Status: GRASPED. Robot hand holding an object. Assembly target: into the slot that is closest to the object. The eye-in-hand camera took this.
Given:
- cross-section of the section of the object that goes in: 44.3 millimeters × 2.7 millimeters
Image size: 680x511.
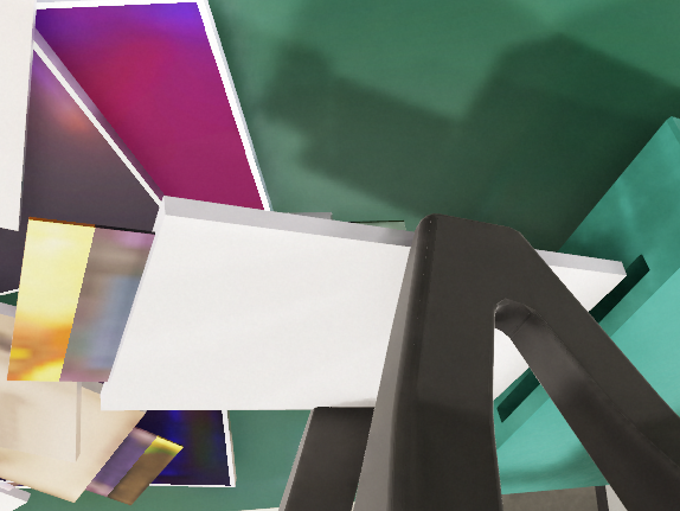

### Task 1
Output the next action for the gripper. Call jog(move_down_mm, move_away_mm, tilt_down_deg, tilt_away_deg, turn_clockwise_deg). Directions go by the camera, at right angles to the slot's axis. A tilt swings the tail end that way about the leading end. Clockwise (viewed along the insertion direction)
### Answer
jog(0.5, -3.0, 0, -1, -4)
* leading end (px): [546, 342]
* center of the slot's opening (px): [564, 346]
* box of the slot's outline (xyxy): [496, 252, 650, 423]
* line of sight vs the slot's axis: 50.9°
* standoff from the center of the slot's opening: 1.5 mm
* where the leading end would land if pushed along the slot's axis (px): [553, 343]
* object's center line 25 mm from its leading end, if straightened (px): [414, 335]
